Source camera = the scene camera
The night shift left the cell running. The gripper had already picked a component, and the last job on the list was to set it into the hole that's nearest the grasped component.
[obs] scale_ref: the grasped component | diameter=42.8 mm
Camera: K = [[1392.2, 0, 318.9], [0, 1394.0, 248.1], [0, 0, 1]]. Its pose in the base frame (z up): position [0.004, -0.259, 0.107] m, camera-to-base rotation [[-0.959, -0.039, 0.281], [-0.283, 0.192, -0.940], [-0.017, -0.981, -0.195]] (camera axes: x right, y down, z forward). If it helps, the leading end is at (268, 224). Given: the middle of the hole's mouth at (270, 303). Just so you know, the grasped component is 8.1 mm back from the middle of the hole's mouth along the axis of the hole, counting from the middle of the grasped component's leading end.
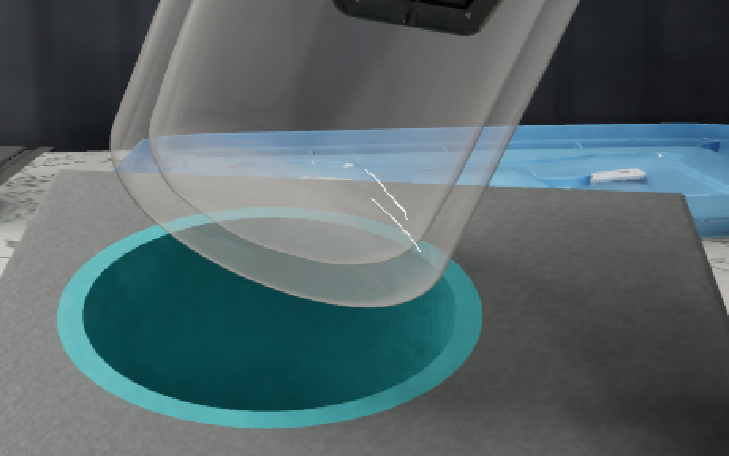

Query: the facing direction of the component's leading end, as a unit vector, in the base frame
[0.44, -0.07, -0.90]
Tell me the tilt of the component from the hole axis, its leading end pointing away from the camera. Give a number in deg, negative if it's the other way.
-5
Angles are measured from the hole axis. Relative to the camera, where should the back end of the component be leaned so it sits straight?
Toward the camera
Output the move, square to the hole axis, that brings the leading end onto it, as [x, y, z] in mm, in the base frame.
[-1.6, 4.2, -1.4]
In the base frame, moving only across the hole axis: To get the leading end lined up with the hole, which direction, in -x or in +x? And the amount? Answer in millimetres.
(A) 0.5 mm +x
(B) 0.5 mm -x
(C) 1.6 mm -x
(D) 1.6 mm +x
C
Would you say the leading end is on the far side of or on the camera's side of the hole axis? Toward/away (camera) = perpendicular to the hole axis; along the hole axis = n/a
far side
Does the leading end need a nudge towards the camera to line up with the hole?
yes
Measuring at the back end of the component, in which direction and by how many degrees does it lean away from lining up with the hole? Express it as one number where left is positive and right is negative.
-22°
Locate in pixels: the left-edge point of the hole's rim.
(83, 304)
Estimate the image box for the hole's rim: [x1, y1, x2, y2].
[83, 217, 457, 411]
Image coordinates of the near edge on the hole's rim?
(271, 411)
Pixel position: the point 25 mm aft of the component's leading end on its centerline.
(351, 36)
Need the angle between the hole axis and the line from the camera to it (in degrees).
59°
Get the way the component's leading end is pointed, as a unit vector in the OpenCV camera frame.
[-0.39, 0.85, 0.36]
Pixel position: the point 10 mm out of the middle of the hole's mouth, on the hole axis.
(270, 229)
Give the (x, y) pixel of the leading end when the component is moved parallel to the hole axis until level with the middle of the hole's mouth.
(269, 283)
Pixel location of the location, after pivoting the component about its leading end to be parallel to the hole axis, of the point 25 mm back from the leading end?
(267, 25)
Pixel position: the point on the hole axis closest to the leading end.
(270, 243)
